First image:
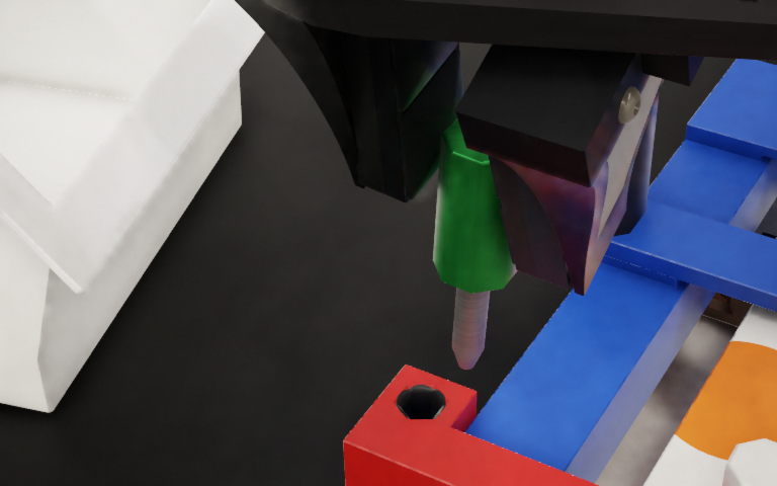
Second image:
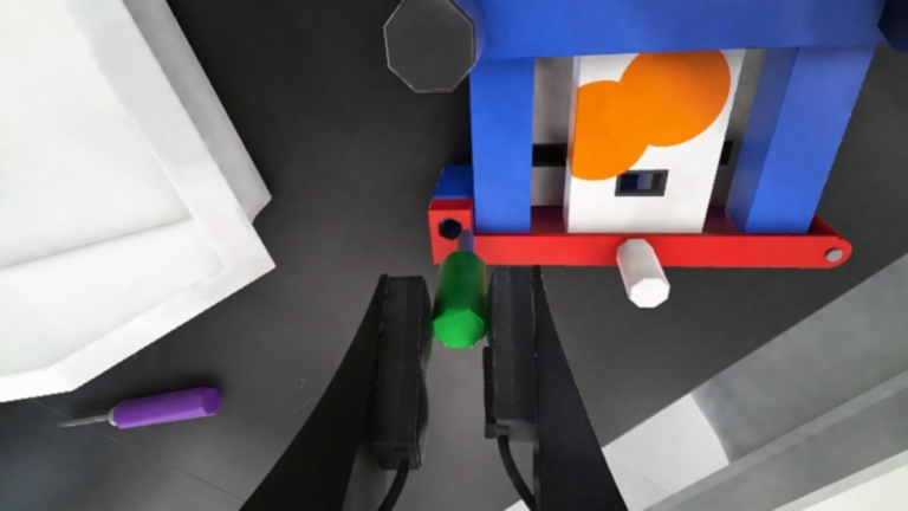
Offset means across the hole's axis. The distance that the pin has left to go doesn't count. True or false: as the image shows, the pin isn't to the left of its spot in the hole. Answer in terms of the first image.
True
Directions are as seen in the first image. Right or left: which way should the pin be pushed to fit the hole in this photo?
It should be pushed to the left.
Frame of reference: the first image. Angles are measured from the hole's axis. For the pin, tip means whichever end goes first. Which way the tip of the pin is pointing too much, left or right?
It points too much to the left.
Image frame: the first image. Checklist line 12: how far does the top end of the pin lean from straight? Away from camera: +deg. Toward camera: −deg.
-1.8°
